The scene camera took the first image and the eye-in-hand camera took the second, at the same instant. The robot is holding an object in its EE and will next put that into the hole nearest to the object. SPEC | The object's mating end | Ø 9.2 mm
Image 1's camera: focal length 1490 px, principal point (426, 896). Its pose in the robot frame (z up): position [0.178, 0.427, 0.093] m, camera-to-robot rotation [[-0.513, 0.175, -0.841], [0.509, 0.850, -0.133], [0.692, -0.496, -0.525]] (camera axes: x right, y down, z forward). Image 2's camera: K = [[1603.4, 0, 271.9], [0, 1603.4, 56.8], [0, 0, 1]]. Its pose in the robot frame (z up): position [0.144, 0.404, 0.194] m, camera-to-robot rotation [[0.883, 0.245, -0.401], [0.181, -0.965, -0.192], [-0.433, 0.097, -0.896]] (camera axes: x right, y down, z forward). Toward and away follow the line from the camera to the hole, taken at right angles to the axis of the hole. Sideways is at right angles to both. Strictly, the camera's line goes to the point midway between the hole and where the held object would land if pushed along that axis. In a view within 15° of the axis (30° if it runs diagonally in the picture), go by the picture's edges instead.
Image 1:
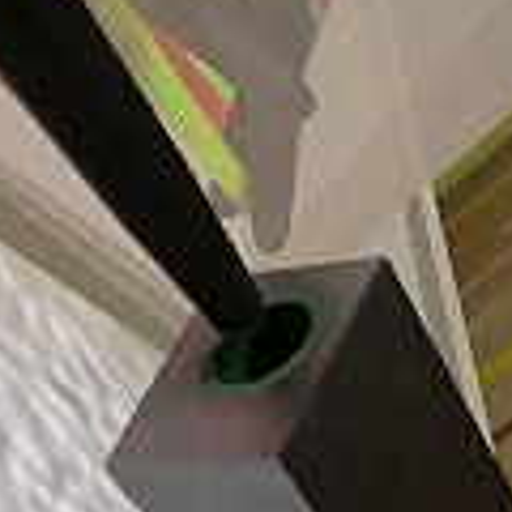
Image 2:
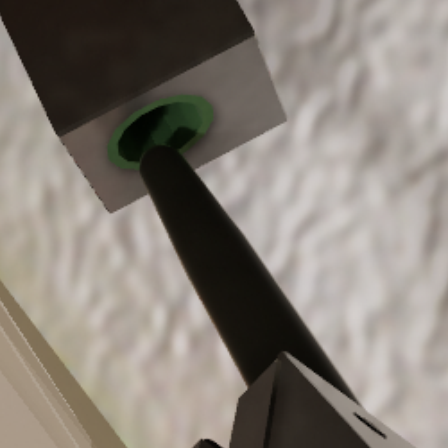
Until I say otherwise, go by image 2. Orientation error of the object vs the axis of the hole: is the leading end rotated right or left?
left
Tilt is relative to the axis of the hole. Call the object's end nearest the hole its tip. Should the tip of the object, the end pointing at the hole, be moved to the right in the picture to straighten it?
Yes
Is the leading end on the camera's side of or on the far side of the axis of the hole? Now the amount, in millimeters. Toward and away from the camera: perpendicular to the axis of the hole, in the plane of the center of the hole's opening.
2 mm to the far side
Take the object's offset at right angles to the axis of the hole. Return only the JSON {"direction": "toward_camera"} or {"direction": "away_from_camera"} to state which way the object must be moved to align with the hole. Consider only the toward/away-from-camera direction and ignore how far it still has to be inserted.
{"direction": "toward_camera"}
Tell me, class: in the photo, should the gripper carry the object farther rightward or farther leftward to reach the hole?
It should carry it farther rightward.
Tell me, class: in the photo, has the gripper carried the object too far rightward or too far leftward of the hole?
It has carried it too far leftward.
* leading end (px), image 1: (247, 323)
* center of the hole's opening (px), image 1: (261, 342)
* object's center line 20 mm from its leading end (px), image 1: (116, 144)
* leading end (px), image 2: (153, 153)
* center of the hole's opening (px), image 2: (160, 132)
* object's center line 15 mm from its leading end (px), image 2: (214, 252)
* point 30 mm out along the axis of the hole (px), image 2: (273, 350)
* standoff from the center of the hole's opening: 1 mm
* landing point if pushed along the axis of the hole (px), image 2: (151, 148)
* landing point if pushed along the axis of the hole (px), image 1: (251, 330)
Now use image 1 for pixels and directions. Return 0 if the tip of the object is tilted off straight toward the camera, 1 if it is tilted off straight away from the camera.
1
